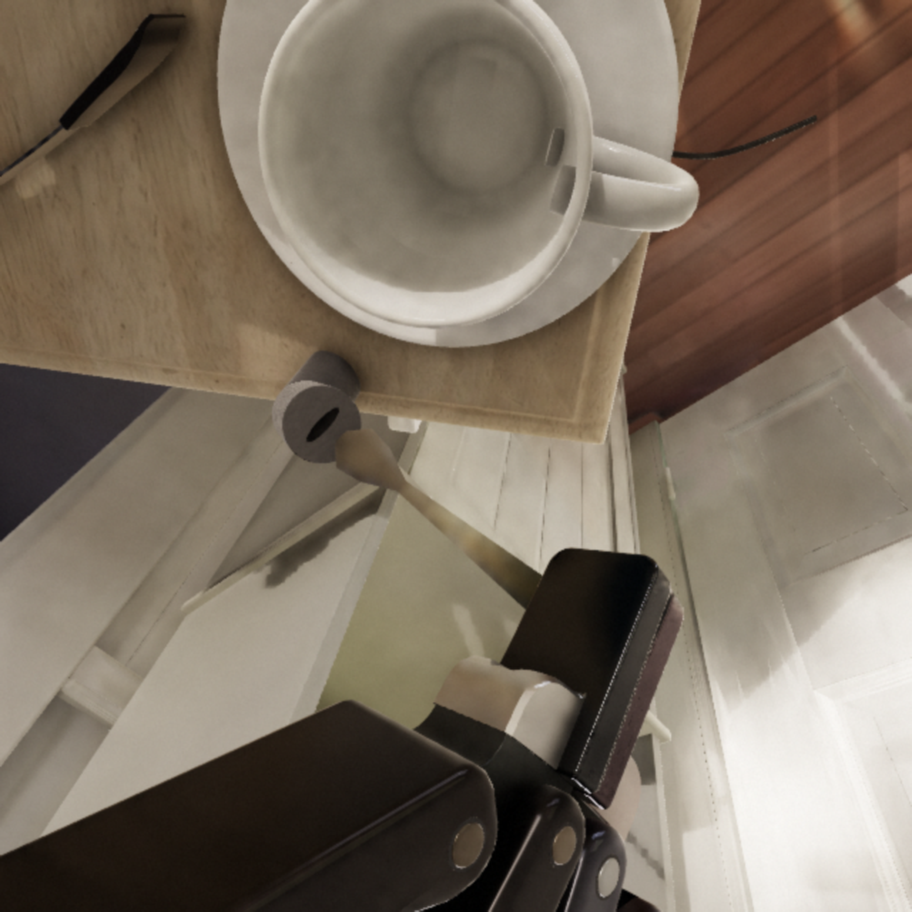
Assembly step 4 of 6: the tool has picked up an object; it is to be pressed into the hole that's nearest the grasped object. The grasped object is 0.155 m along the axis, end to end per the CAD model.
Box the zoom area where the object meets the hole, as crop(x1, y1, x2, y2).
crop(270, 360, 420, 510)
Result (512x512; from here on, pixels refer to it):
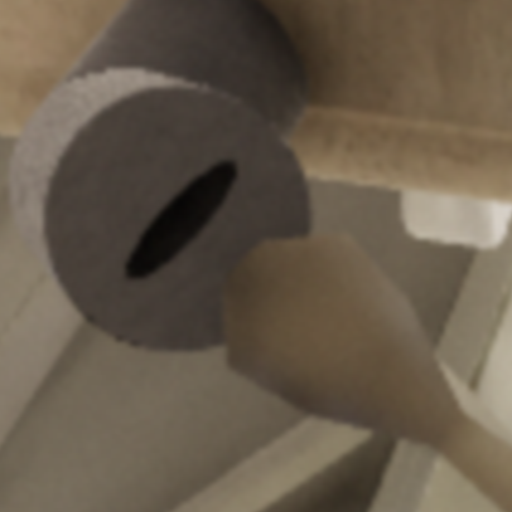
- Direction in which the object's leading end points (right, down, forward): [-0.44, -0.25, 0.86]
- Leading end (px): (245, 265)
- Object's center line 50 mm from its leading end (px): (399, 390)
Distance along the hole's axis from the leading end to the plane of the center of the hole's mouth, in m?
Hard to tell when looking along the axis: about 0.0300 to 0.0590 m. A side view would help.
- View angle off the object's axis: 21 degrees
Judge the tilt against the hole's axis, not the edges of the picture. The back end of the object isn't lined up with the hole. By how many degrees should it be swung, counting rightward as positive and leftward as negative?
-5°
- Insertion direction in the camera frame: [-0.35, -0.15, 0.92]
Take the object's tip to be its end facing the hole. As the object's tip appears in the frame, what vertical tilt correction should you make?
Tip tilted down
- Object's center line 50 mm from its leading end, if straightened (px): (350, 335)
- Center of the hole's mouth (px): (181, 220)
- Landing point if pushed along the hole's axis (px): (191, 229)
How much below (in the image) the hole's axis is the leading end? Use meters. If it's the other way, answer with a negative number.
0.0012
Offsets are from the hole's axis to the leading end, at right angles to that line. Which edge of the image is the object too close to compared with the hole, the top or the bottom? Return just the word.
bottom
